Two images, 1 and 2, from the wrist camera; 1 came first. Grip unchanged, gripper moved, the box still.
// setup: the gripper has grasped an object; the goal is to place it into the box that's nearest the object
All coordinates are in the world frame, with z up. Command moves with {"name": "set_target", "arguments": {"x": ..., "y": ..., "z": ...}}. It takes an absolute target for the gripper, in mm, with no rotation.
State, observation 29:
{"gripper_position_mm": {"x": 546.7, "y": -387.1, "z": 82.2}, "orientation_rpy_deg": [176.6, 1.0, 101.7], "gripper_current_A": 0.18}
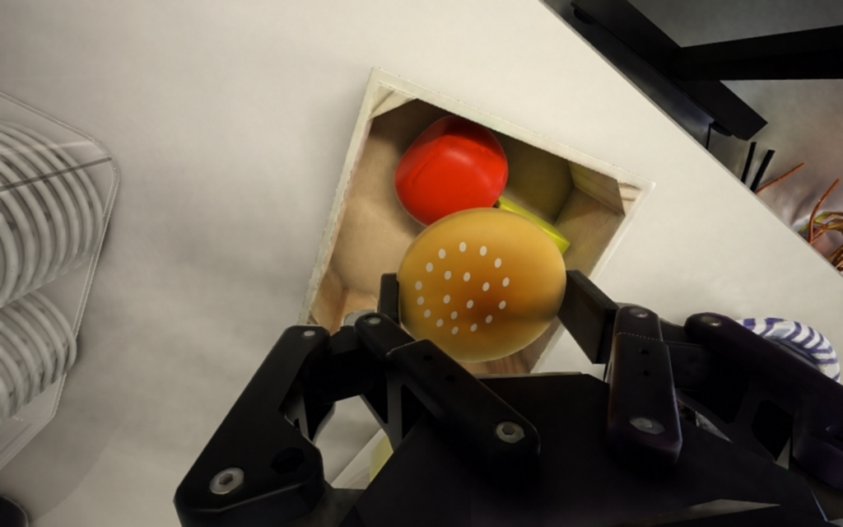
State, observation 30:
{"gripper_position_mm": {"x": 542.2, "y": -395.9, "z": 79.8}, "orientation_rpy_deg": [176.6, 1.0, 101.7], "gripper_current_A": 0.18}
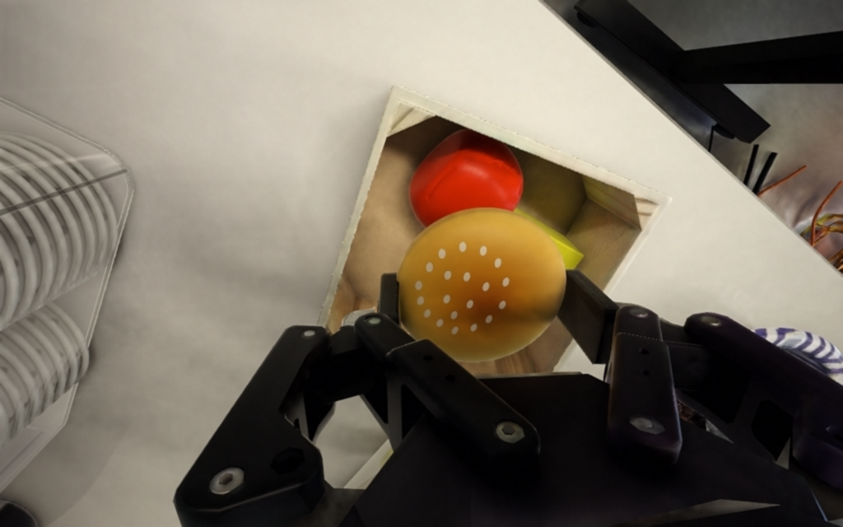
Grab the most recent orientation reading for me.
[176.6, 1.0, 101.7]

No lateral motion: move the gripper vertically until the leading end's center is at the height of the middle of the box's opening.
{"name": "set_target", "arguments": {"x": 542.2, "y": -395.9, "z": 58.0}}

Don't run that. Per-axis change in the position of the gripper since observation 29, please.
{"x": -4.5, "y": -8.8, "z": -2.4}
